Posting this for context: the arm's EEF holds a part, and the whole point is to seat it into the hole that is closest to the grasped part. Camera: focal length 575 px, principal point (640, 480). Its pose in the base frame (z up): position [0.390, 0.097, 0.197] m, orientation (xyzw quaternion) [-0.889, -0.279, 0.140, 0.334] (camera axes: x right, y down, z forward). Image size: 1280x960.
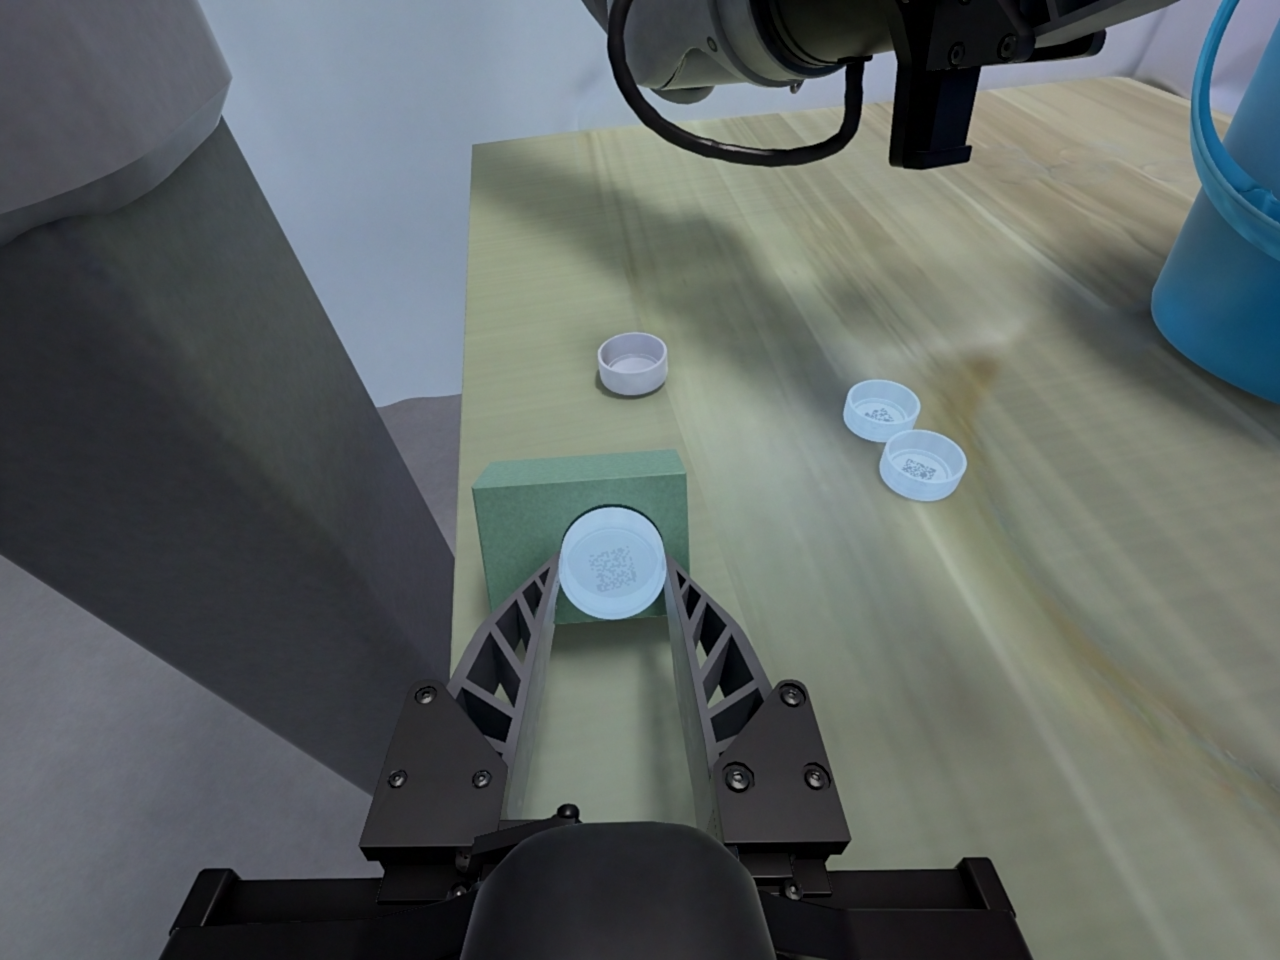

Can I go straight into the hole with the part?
Yes. It's lined up and straight, so guide it straight in.

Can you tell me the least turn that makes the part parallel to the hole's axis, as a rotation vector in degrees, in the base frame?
[0, 1, 0]

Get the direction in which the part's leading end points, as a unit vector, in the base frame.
[-0.56, 0.64, -0.52]

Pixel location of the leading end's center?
(612, 555)

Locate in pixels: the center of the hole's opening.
(612, 552)

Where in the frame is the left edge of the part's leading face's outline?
(561, 556)

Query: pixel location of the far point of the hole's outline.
(612, 599)

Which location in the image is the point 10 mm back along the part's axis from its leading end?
(612, 569)

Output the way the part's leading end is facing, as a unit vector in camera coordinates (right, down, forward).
[-0.04, -0.28, 0.96]

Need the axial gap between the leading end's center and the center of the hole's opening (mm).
2.2

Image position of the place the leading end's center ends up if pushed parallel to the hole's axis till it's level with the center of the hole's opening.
(612, 552)

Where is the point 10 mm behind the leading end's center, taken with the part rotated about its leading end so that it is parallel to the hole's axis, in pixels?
(612, 569)
